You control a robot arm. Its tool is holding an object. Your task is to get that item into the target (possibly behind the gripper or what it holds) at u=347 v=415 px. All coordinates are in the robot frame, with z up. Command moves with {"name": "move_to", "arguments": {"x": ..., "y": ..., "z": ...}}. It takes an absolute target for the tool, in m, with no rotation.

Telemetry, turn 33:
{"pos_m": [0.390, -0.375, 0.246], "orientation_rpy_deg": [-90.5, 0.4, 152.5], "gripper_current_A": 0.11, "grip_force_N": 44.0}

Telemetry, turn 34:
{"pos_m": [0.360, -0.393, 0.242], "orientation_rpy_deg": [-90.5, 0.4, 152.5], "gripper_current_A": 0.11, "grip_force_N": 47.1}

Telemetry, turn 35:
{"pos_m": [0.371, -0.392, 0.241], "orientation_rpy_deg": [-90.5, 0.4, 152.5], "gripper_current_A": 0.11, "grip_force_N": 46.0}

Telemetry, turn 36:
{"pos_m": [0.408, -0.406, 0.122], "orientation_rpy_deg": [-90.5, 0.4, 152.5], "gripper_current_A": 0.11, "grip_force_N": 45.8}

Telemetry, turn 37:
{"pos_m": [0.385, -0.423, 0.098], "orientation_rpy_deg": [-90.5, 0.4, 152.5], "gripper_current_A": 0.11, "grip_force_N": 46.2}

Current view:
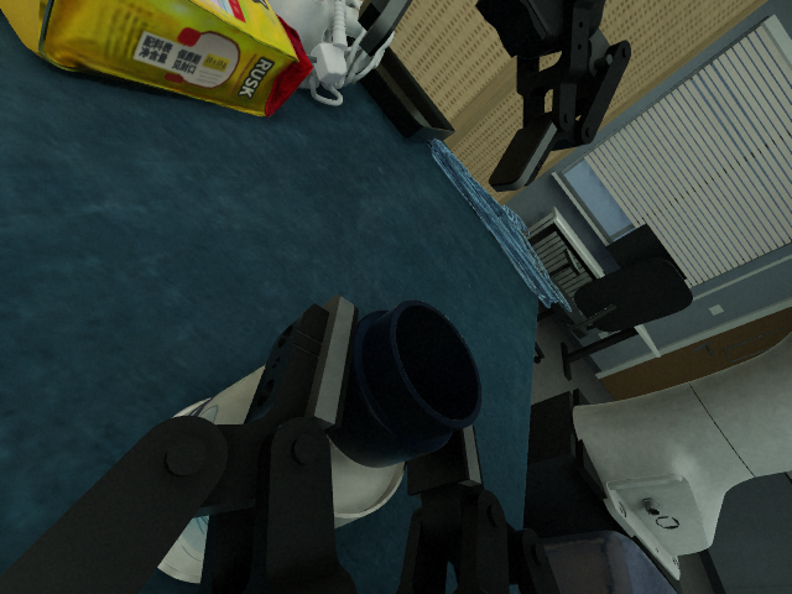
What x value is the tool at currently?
0.385 m
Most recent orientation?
[-90.5, 0.4, 152.5]
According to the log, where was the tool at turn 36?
[0.408, -0.406, 0.122]
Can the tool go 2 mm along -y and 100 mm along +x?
{"name": "move_to", "arguments": {"x": 0.485, "y": -0.425, "z": 0.098}}
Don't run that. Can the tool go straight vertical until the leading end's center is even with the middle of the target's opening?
{"name": "move_to", "arguments": {"x": 0.385, "y": -0.423, "z": 0.093}}
